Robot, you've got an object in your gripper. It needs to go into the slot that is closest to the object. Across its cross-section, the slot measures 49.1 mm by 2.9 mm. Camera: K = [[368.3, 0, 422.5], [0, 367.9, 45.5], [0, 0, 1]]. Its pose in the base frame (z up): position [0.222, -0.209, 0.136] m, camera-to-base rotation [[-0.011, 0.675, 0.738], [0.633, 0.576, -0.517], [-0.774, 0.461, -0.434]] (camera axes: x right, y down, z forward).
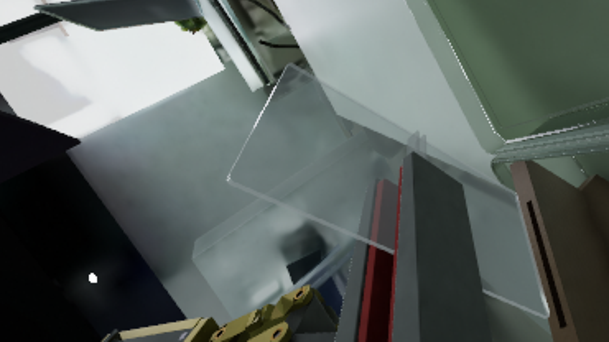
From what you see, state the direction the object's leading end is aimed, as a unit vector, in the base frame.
[0.60, 0.62, -0.50]
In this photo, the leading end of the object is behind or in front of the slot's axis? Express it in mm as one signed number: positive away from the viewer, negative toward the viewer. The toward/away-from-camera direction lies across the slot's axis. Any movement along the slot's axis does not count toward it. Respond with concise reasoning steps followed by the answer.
Leading end at [529, 247], slot at [543, 255]
Gap along the axis ≈ 11.9 mm
Pushed straight in, it lands at [550, 257]
Its miss has a component of 7.1 px toward the viewer
Scale that way ≈ 2.13 px/mm
Offset = 7.1 / 2.13 = 3.3 mm
So: -3.3
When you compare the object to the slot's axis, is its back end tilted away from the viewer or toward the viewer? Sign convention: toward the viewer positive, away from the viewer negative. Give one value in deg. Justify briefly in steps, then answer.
Leading end at [529, 247]
50 mm back along its center line: [429, 195]
If it were straight, that would be at [428, 196]
The difference has a component of 0.6 px toward the viewer
At about 1.57 px/mm, that's 0.6 / 1.57 = 0.4 mm
Its back end leans asin(0.4 / 50) = 0° that way
So: 0
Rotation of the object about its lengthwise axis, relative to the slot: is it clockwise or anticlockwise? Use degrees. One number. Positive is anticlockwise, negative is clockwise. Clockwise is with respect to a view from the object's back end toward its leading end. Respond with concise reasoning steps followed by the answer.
Across its leading end, its midline runs from [515, 193] to [549, 319]
Matched to the slot, that would run from [516, 193] to [548, 319]
So it's rolled about 1° anticlockwise
So: 1
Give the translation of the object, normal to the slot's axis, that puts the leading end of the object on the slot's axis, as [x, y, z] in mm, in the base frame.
[2.6, -2.1, 0.5]
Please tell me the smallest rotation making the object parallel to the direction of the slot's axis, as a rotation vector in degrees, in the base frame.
[0, 0, 0]
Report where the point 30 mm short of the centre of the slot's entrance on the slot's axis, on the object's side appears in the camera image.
[490, 228]
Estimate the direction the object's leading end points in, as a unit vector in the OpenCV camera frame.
[0.77, 0.53, 0.34]
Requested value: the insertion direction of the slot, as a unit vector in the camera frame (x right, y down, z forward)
[0.78, 0.53, 0.33]
